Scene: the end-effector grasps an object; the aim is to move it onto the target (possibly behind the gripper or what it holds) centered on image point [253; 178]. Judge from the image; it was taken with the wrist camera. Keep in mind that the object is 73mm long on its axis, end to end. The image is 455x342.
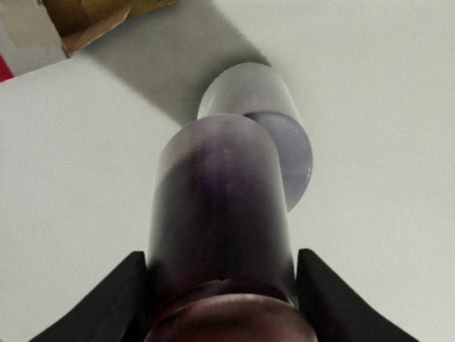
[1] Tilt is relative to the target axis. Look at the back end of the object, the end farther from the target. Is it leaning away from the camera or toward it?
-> Away
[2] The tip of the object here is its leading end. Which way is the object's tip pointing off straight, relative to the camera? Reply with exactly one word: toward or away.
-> toward
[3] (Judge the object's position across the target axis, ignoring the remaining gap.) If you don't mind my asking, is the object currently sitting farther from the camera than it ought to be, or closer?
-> closer
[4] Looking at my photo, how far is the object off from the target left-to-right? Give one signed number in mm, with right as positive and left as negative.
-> -12.6 mm
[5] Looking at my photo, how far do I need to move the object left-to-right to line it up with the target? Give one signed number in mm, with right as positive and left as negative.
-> +12.6 mm
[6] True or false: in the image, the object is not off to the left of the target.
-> False
